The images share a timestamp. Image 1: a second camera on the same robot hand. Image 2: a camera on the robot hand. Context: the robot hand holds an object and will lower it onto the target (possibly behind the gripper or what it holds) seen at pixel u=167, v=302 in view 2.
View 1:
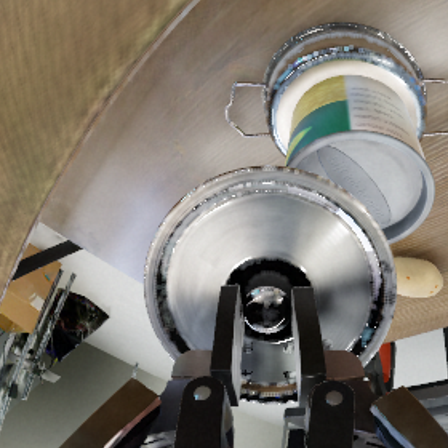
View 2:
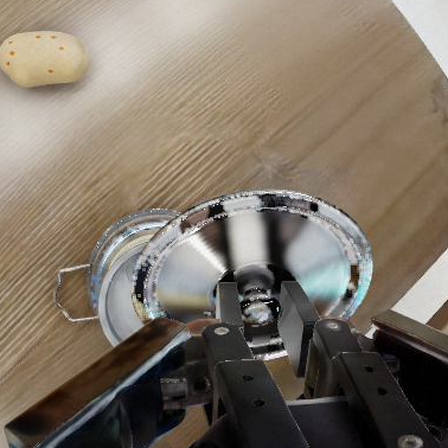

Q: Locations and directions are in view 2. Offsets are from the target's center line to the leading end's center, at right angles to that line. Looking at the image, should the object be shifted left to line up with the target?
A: Yes
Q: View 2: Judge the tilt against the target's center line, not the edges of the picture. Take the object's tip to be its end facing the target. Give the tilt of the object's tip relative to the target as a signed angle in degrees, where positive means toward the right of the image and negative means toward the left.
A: +4°
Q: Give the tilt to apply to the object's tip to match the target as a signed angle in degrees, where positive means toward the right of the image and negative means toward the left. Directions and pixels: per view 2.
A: -4°
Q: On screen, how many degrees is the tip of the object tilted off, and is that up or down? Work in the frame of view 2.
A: 36°, up
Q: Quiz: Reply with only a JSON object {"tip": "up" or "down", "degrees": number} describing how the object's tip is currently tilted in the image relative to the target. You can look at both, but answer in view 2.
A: {"tip": "up", "degrees": 36}
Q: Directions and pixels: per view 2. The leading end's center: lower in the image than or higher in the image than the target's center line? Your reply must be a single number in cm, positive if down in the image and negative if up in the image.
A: -1.42
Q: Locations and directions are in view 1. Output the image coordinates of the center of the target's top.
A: (353, 202)
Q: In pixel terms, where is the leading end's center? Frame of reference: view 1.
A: (269, 297)
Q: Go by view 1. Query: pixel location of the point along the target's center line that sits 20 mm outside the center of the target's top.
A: (355, 238)
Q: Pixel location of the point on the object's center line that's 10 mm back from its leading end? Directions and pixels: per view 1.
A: (267, 307)
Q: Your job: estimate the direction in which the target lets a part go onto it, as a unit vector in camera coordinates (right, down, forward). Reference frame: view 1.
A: [0.14, -0.83, 0.54]
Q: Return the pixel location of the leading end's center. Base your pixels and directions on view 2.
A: (253, 287)
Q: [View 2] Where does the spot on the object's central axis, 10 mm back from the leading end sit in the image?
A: (257, 306)
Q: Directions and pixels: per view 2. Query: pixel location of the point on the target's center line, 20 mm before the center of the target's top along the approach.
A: (171, 312)
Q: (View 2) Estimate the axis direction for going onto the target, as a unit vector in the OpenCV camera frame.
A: [-0.13, -0.14, 0.98]
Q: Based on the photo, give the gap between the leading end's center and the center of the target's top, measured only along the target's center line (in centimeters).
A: 4.09 cm
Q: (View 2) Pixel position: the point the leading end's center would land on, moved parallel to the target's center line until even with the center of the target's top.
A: (230, 272)
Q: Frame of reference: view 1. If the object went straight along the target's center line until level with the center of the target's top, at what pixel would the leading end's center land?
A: (280, 220)
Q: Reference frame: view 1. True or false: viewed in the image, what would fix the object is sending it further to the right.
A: True
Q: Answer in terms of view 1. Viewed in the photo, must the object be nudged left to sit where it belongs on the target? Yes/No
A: No
